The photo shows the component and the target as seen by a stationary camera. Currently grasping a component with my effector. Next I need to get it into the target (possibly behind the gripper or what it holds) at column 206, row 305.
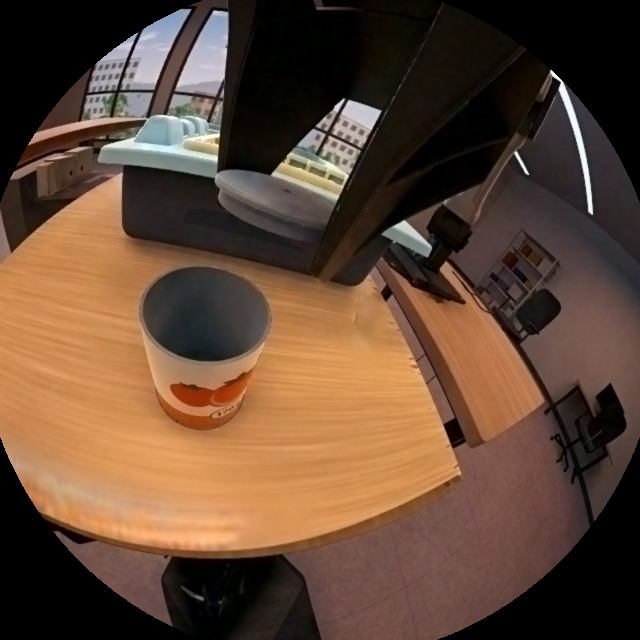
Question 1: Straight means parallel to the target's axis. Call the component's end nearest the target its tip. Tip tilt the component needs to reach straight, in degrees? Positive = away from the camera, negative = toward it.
+2.0°

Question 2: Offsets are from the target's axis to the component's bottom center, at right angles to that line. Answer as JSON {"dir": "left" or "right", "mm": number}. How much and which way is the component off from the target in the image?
{"dir": "right", "mm": 15}

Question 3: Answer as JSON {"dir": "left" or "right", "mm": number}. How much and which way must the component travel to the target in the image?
{"dir": "left", "mm": 15}

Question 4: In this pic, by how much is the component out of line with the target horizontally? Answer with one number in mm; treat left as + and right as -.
-15 mm

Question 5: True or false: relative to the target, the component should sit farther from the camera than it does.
False
